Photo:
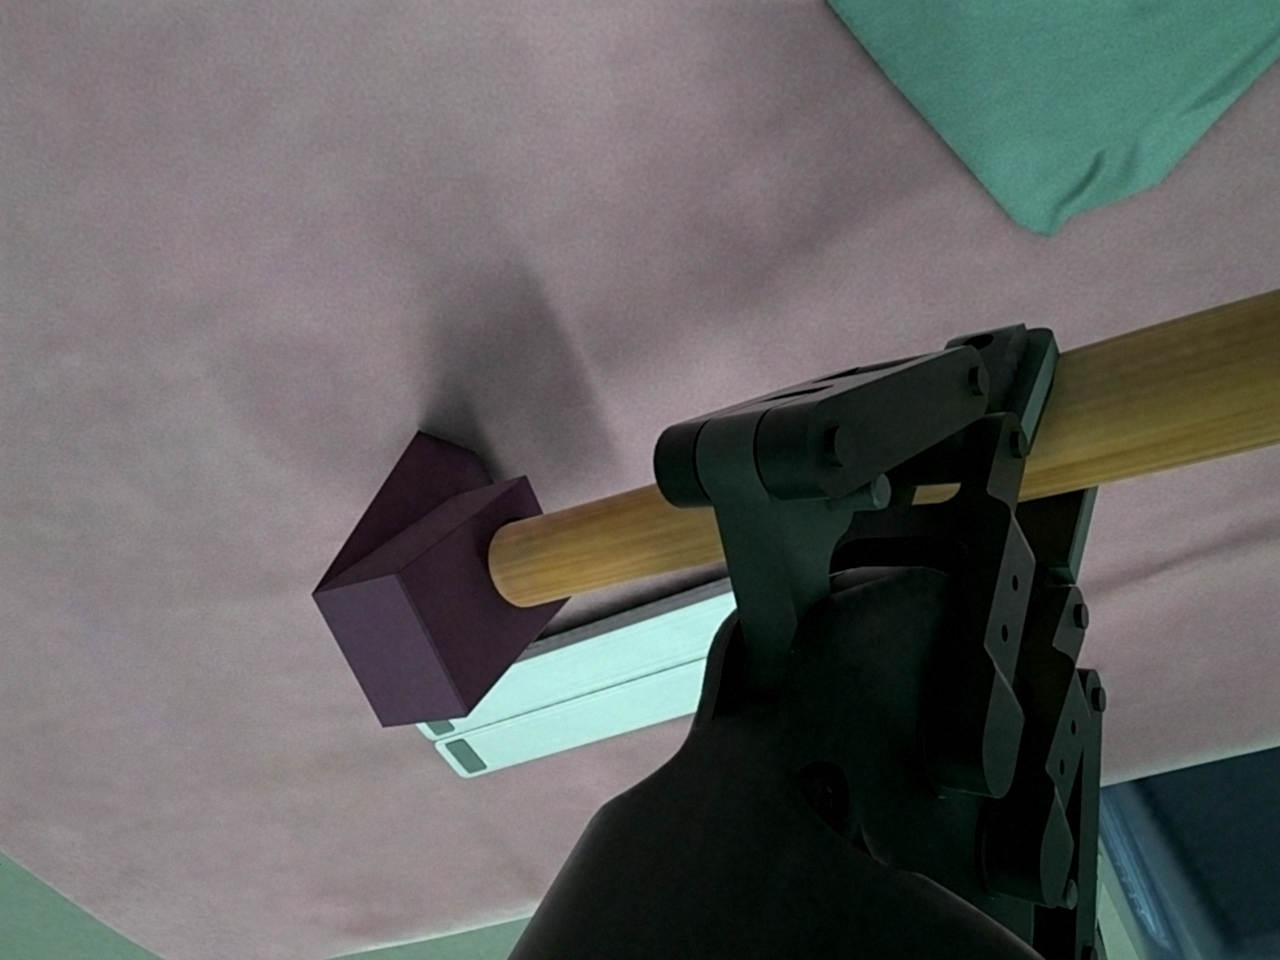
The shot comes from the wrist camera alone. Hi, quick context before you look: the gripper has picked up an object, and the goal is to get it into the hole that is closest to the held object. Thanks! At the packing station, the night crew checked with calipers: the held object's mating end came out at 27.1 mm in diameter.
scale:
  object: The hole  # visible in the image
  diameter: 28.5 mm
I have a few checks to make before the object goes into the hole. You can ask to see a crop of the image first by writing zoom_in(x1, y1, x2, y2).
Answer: zoom_in(400, 360, 780, 740)
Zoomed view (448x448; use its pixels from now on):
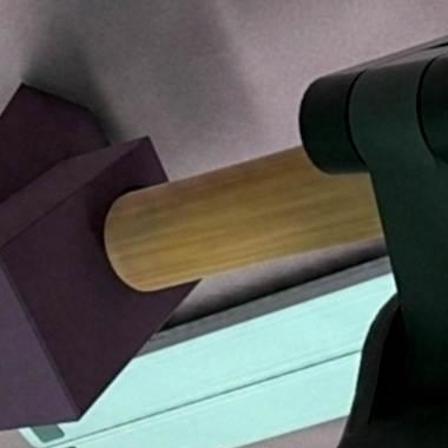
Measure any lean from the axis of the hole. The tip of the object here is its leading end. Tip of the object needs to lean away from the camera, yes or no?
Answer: No
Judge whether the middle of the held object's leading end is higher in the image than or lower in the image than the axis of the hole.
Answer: lower
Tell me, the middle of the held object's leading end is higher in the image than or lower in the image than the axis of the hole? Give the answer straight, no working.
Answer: lower
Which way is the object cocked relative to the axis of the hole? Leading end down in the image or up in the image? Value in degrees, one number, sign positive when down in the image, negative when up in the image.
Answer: 1
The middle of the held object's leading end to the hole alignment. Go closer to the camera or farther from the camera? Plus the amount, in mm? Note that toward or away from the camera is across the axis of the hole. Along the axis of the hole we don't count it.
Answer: farther, 13.8 mm
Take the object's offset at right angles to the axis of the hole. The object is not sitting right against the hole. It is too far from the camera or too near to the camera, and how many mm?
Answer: Too near to the camera, by 13.8 mm.
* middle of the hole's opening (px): (143, 233)
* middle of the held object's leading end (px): (136, 242)
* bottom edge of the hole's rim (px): (154, 281)
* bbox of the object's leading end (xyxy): [101, 194, 168, 291]
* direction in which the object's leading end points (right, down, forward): [-0.83, 0.25, 0.50]
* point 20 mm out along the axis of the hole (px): (200, 220)
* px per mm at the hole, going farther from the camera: 2.1
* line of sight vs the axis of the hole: 53°
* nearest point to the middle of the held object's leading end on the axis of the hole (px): (163, 228)
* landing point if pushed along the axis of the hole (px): (115, 247)
